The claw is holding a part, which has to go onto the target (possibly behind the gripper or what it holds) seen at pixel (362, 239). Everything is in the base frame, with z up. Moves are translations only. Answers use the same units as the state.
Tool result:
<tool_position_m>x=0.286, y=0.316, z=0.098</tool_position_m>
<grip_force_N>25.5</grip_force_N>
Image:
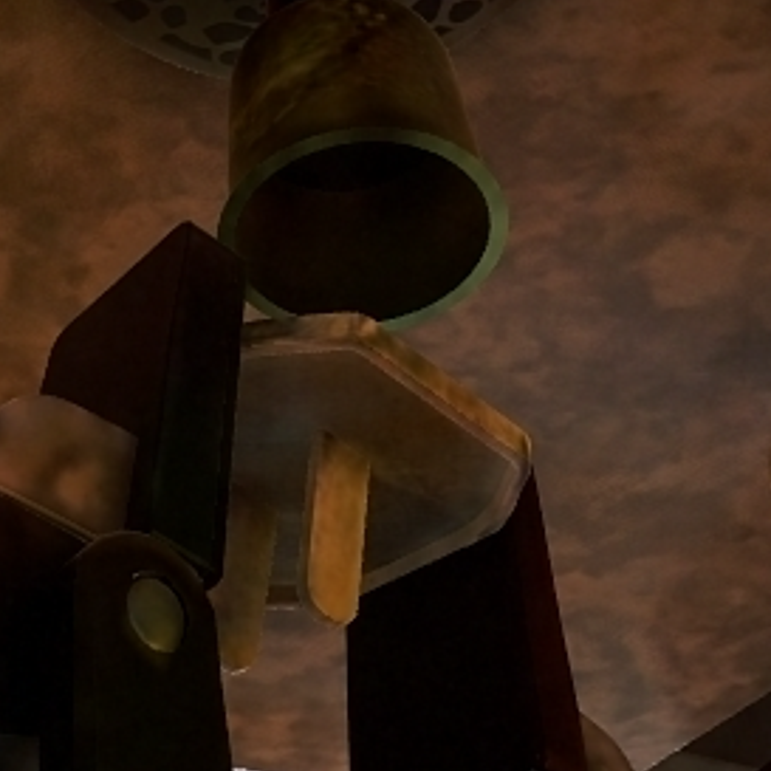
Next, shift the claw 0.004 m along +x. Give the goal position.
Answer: x=0.290, y=0.316, z=0.098
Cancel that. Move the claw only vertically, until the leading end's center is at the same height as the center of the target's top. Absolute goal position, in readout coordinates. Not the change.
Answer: x=0.286, y=0.316, z=0.079
